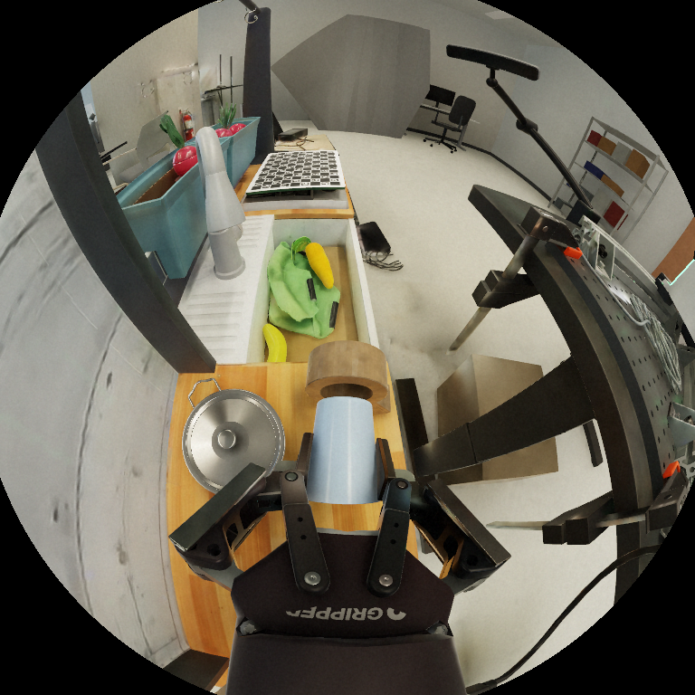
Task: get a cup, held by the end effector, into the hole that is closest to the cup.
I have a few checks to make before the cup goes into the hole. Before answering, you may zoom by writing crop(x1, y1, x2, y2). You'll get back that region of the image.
crop(210, 320, 490, 600)
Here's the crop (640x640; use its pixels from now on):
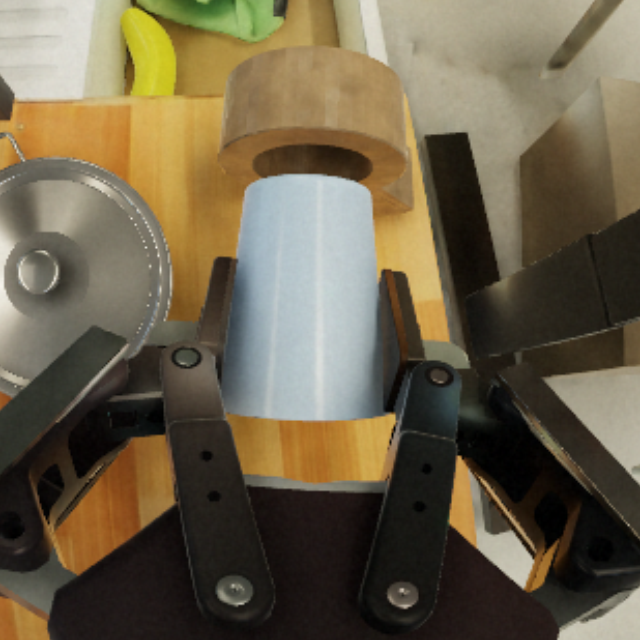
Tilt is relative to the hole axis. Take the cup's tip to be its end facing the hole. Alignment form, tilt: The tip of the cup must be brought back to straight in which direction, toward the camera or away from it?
The tip must be brought back 2.6° away from the camera.
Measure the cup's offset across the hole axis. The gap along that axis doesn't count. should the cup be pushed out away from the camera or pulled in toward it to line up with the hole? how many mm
pushed out away from the camera, 27.0 mm
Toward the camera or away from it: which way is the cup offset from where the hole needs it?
Toward
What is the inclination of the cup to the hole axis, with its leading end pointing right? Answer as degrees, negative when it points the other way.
-0.1
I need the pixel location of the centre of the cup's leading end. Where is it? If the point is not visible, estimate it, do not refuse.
(308, 192)
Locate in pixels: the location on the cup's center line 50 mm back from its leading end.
(303, 358)
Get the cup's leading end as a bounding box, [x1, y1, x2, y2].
[245, 172, 371, 208]
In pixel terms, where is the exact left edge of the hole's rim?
(251, 166)
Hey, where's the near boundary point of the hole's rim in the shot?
(313, 143)
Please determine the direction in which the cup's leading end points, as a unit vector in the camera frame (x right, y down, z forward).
[0.02, -0.87, 0.49]
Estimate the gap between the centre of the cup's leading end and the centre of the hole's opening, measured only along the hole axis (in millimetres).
18.4 mm
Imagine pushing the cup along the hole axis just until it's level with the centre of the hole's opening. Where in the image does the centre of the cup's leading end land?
(309, 137)
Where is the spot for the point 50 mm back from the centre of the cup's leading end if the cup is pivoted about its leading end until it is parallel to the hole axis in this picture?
(302, 358)
